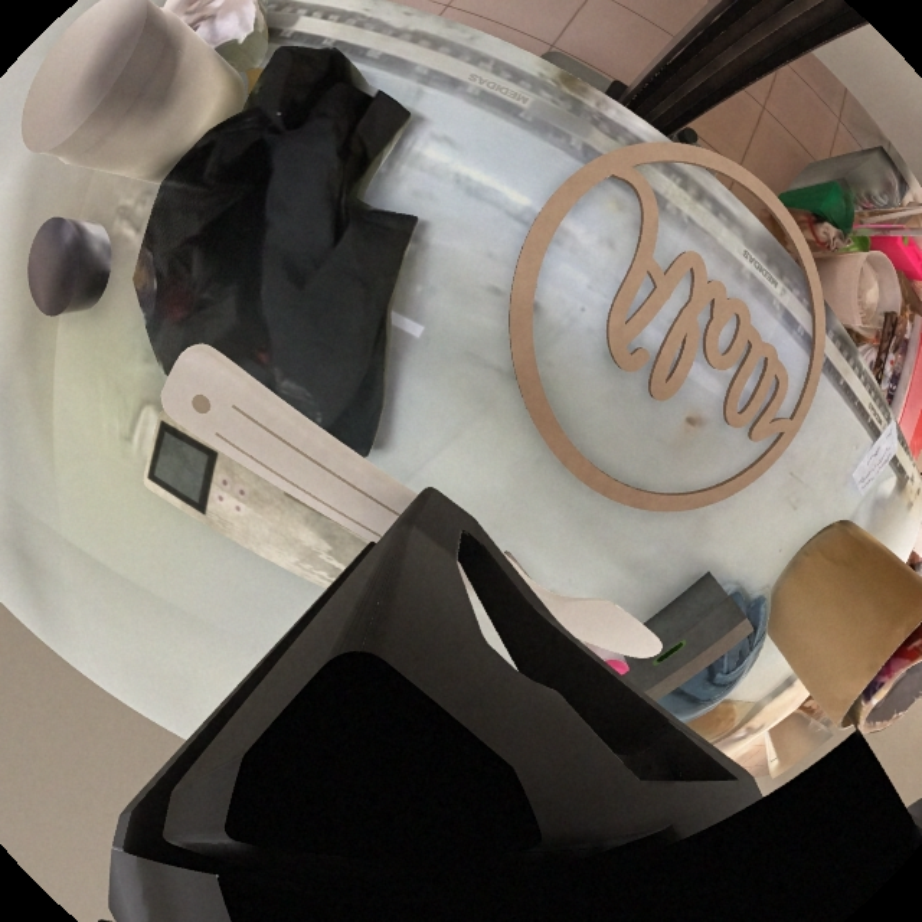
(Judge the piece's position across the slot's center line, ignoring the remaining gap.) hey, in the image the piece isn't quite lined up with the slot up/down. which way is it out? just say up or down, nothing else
down

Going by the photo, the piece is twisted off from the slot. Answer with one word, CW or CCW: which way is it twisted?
CW

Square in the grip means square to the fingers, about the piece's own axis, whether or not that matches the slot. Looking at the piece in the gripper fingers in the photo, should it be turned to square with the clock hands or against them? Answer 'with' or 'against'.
against

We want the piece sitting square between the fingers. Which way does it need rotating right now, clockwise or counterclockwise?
It needs rotating counterclockwise, by 6°.

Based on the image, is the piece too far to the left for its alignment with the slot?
No

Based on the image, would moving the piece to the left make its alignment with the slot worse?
No

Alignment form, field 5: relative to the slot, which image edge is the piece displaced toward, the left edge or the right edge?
Right edge
